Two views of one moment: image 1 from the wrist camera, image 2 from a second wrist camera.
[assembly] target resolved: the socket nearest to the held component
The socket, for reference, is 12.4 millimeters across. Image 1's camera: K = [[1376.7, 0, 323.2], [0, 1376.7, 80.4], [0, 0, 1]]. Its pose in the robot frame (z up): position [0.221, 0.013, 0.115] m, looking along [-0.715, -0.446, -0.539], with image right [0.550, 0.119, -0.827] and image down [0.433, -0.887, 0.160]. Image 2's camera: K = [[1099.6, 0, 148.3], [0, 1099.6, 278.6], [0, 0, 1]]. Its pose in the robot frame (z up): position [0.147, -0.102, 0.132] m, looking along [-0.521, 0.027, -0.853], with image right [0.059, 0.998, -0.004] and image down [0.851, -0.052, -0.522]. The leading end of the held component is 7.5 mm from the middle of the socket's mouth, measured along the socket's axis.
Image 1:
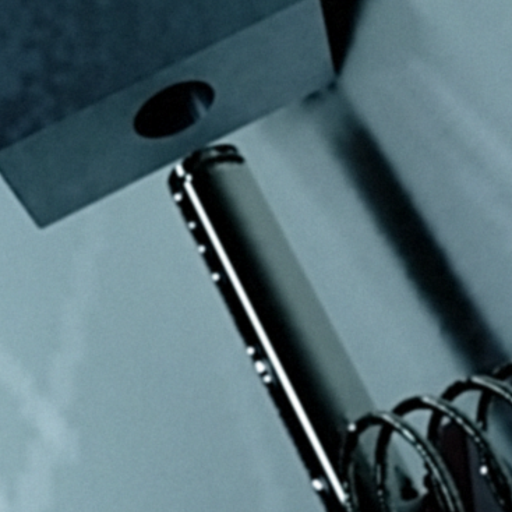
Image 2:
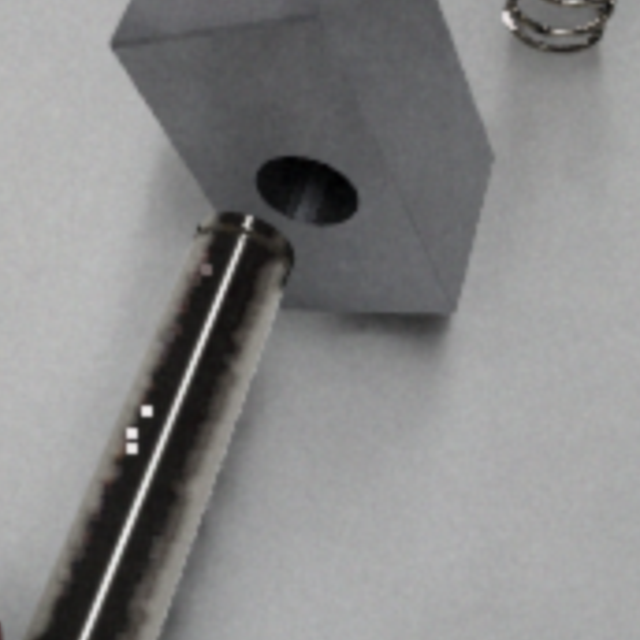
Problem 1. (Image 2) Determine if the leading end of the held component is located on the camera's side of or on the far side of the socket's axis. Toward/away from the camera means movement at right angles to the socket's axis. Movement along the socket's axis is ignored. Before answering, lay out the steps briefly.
Image 2: leading end at (246, 243), socket at (306, 192)
Image 1: leading end at (203, 168), socket at (174, 110)
Let g be the gap along the axis, d the offset away from image 2's camera, and s the offset to the right in image 2
s ≈ -4.5 mm
In image 2 it looks 7.8 mm out along the axis: 0.8 g + 0.59 d + 0.01 s = 7.8
In image 1 it looks -0.2 mm across the axis (right is positive): 0.8 d + 0.6 s = -0.2
Solving: g = 7.5 mm, d = 3.1 mm
So: far side
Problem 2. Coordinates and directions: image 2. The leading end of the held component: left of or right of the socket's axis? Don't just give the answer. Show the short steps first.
Leading end at (246, 243), socket at (306, 192)
Gap along the axis ≈ 7.5 mm
Pushed straight in, it lands at (265, 194)
Its miss has a component of 38.3 px left
Scale that way ≈ 8.52 px/mm
Offset = 38.3 / 8.52 = 4.5 mm
So: left
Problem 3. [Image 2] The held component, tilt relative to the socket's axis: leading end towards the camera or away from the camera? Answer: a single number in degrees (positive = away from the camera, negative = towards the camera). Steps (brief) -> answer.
Leading end at (246, 243)
30 mm back along its center line: (156, 470)
If it were straight, that would be at (159, 473)
The difference has a component of 1.5 px towards the camera
At about 3.44 px/mm, that's 1.5 / 3.44 = 0.4 mm
Its tail end leans asin(0.4 / 30) = 1° that way, so its leading end points away from the camera
So: +1
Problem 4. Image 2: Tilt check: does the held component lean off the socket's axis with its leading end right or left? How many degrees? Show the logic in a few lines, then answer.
Leading end at (246, 243)
30 mm back along its center line: (156, 470)
If it were straight, that would be at (159, 473)
The difference has a component of 3.6 px left
At about 9.79 px/mm, that's 3.6 / 9.79 = 0.4 mm
Its tail end leans asin(0.4 / 30) = 1° that way, so its leading end points right
So: right, 1 degree
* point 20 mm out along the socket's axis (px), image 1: (235, 223)
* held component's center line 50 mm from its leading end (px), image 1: (364, 484)
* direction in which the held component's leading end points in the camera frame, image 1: [-0.44, -0.76, 0.48]
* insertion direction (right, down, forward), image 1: [-0.46, -0.75, 0.48]
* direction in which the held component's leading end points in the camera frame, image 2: [0.35, -0.79, 0.50]
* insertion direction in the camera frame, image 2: [0.34, -0.80, 0.49]
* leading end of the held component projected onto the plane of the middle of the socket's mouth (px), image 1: (182, 127)
